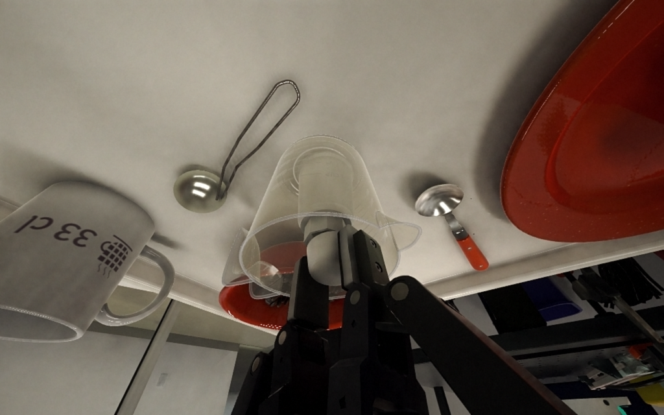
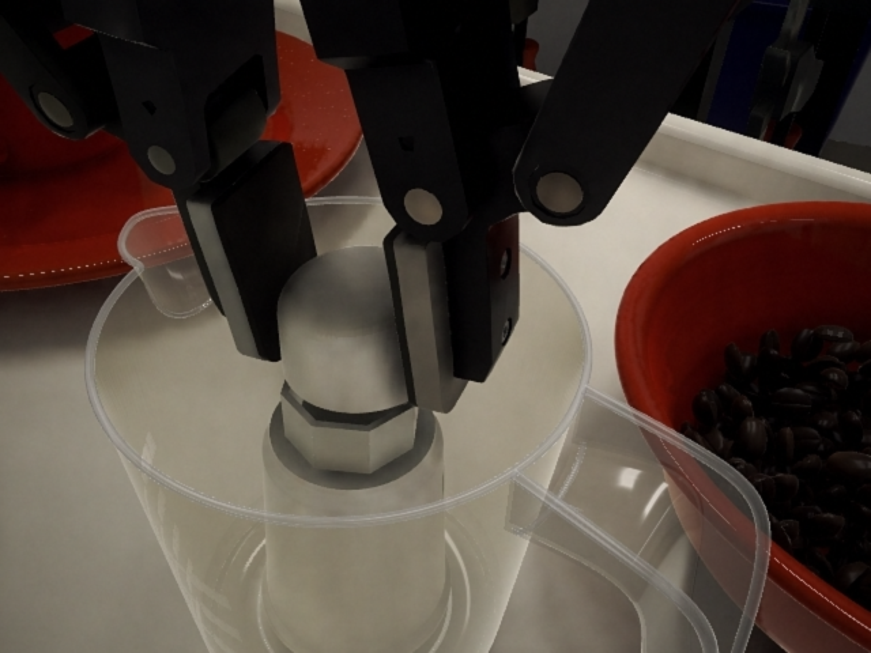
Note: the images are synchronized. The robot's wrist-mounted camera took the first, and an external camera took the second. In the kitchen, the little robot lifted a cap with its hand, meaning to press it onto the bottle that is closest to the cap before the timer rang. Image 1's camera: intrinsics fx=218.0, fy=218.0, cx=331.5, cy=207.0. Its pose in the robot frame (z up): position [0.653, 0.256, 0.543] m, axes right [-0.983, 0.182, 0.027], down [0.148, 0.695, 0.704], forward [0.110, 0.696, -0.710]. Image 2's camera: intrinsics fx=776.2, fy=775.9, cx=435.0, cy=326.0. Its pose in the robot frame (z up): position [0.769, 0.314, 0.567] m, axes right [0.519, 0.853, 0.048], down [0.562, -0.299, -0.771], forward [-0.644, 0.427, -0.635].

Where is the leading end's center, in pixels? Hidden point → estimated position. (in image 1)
[333, 250]
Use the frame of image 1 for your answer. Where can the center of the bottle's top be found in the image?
[326, 242]
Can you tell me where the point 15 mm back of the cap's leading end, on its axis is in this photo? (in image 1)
[335, 271]
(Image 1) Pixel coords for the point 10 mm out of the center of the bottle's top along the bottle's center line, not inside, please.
[326, 257]
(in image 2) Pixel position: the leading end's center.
[366, 349]
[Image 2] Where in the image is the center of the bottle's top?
[351, 380]
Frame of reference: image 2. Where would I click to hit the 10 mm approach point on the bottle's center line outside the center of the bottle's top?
[350, 339]
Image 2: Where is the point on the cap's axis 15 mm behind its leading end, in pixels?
[356, 287]
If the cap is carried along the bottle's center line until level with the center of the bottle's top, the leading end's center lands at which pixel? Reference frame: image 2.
[366, 360]
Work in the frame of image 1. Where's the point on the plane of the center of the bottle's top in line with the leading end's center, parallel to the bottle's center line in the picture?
[333, 246]
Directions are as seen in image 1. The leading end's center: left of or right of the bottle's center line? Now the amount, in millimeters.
right, 4 mm
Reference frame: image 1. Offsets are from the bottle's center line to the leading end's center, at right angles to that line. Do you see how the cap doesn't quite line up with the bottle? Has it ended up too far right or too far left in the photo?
It's ended up too far right.
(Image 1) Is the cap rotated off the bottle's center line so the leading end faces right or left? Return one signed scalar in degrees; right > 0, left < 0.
-1
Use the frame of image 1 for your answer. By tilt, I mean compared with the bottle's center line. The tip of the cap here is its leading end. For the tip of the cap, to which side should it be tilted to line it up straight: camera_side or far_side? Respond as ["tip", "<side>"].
["tip", "camera_side"]
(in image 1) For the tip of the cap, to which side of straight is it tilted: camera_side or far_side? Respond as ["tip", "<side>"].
["tip", "far_side"]
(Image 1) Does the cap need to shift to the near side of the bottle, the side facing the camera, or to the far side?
near
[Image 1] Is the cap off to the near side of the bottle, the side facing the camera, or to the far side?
far
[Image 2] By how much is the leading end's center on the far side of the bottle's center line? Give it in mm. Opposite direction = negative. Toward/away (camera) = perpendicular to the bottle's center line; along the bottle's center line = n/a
+5
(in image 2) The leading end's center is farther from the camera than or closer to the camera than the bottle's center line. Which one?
farther
